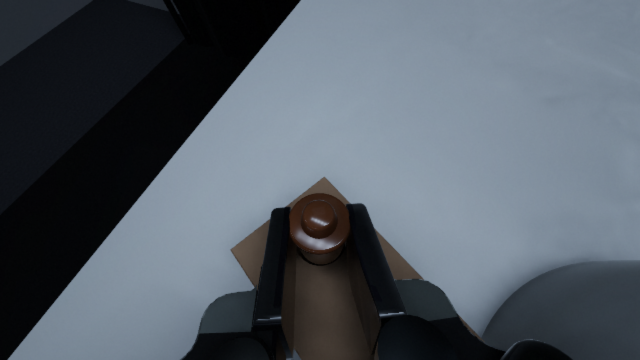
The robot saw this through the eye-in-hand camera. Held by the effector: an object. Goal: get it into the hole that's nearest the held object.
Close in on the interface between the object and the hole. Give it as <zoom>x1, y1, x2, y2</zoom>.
<zoom>270, 200, 370, 300</zoom>
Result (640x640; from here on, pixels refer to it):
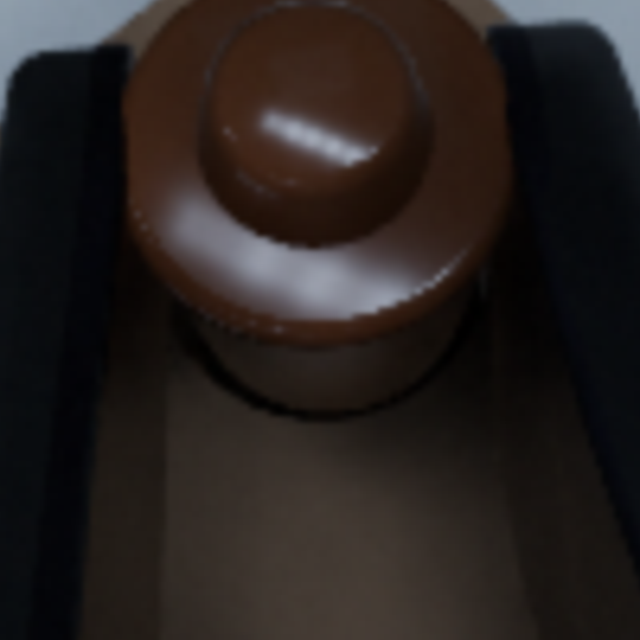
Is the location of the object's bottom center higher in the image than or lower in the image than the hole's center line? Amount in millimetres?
lower, 1.9 mm
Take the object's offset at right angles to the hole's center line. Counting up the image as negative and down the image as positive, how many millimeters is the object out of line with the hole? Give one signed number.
+1.9 mm
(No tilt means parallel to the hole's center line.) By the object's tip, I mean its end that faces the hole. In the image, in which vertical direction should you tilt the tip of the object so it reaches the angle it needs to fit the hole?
Up
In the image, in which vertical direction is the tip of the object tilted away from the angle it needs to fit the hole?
Down
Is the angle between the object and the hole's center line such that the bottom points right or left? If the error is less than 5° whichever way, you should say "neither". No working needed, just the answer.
neither
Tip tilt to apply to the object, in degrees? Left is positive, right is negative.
-1.5°
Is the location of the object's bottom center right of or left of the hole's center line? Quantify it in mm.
right, 0.5 mm
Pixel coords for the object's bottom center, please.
x=329, y=268
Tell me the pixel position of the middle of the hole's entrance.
x=322, y=244
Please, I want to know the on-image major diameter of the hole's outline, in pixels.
340 px
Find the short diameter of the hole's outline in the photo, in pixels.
334 px
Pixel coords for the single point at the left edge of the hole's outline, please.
x=154, y=246
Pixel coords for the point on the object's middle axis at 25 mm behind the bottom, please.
x=313, y=127
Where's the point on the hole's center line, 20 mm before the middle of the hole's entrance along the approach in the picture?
x=299, y=154
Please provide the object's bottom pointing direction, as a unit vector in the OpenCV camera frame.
[0.03, 0.49, 0.87]
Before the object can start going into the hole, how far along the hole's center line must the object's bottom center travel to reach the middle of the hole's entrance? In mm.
Hard to tell when looking along the axis: probably 0 to 6 mm. A side view would help.
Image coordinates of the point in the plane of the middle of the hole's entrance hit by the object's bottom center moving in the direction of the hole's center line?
x=330, y=274
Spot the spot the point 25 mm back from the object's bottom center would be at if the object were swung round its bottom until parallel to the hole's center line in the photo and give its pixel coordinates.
x=299, y=154
